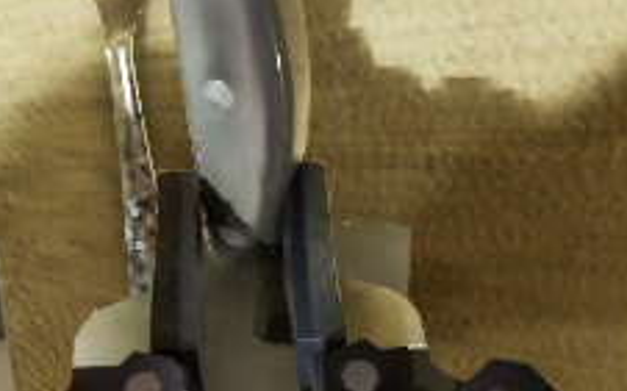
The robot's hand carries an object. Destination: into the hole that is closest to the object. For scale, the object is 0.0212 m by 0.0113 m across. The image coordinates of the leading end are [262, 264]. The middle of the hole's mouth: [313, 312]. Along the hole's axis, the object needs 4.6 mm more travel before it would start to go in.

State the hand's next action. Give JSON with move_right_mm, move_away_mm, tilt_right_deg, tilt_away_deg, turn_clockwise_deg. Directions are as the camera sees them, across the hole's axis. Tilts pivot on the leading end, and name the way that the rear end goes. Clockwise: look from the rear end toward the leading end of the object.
{"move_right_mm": 9.2, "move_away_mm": -11.2, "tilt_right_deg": -4, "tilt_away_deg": 0, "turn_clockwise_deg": -12}

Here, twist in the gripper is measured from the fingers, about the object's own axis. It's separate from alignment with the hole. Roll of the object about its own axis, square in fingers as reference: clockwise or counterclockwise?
clockwise

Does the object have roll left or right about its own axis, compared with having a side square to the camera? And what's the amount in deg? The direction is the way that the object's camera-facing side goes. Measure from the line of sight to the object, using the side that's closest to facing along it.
left, 25°
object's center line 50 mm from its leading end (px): [251, 100]
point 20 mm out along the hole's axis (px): [308, 263]
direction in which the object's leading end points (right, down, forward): [0.00, 0.64, 0.77]
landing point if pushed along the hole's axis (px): [265, 275]
